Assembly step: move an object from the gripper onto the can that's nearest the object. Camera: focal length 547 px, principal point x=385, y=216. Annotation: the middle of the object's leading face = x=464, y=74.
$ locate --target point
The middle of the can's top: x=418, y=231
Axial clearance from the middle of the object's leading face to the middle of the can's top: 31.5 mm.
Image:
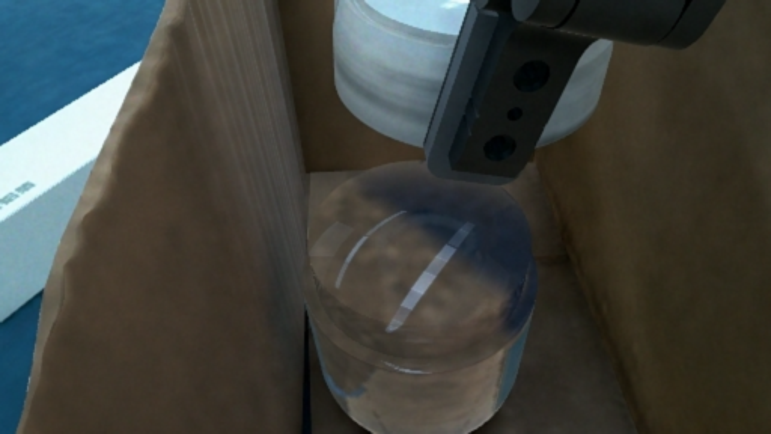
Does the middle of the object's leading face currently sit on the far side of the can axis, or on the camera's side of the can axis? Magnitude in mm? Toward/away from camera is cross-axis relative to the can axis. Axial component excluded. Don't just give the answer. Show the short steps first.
Leading end at x=464, y=74, can at x=418, y=231
Gap along the axis ≈ 31.5 mm
Pushed straight on, it lands at x=458, y=162
Its miss has a component of 70.1 px away from the camera
Scale that way ≈ 2.31 px/mm
Offset = 70.1 / 2.31 = 30.3 mm
Answer: far side, 30.3 mm

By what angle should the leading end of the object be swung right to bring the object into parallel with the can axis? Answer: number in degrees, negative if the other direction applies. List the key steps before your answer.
Leading end at x=464, y=74
10 mm back along its center line: x=468, y=40
If it were straight, that would be at x=466, y=40
The difference has a component of 1.6 px right
At about 3.86 px/mm, that's 1.6 / 3.86 = 0.4 mm
Its top leans asin(0.4 / 10) = 2° that way, so its leading end points left
Answer: 2

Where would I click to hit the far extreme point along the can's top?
x=423, y=159

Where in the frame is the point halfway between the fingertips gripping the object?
x=442, y=84

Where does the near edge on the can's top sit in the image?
x=411, y=327

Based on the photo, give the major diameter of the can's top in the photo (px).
224 px

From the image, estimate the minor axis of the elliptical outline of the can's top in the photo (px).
164 px

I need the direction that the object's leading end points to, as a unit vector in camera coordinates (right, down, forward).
[0.00, 0.71, 0.71]

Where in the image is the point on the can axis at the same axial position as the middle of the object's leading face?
x=418, y=141
